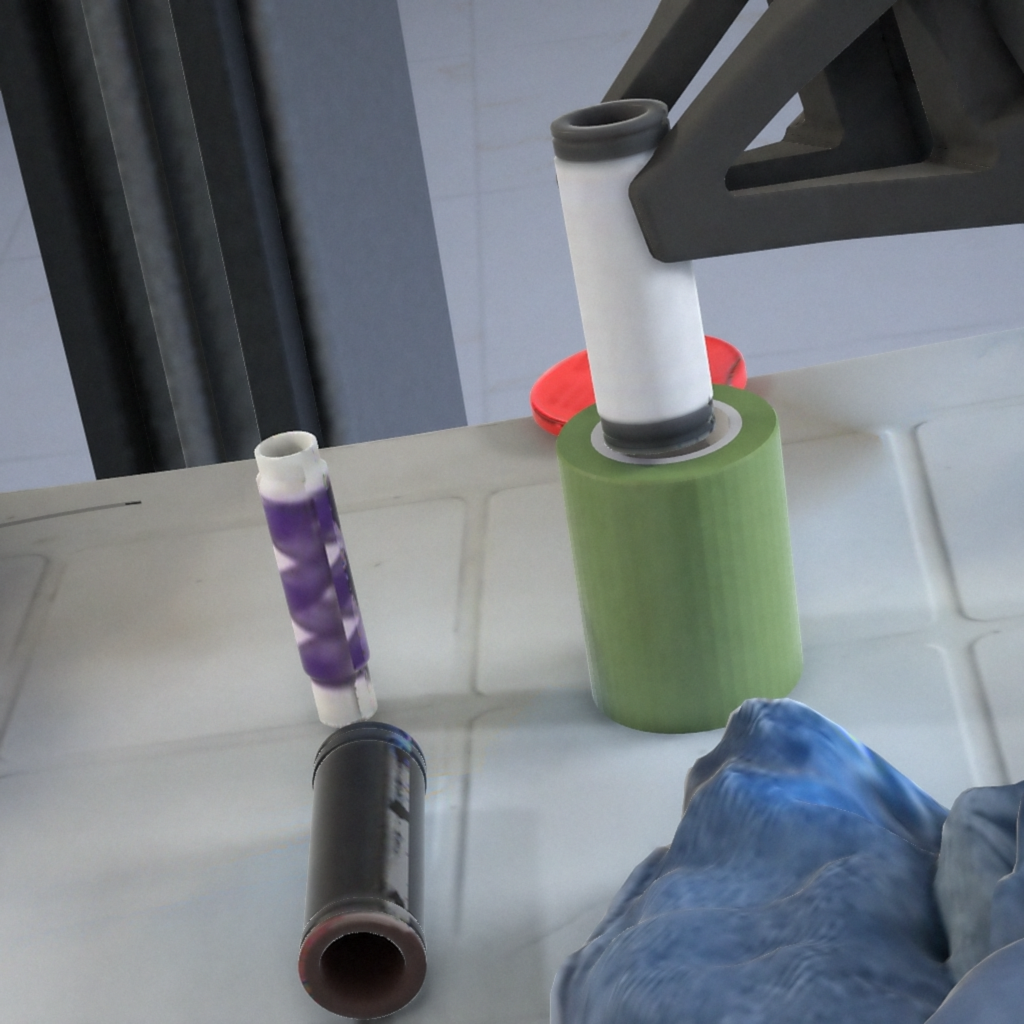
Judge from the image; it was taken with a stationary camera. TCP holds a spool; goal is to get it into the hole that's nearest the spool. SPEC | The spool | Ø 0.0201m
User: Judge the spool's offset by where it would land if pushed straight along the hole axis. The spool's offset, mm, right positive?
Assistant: -1.1 mm
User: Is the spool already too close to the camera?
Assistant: Yes
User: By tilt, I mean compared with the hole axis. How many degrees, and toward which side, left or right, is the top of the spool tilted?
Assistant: 1.9 degrees, left
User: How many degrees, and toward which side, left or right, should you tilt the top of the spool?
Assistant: 1.9 degrees, right
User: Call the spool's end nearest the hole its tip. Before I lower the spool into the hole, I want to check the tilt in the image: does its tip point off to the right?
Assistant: Yes
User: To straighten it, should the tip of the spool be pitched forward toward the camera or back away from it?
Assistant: The tip should be pitched back away from the camera.
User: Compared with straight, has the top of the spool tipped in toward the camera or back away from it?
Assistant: It has tipped 5.3 degrees back away from the camera.
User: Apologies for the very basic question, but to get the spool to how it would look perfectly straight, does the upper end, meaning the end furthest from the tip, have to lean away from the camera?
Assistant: No
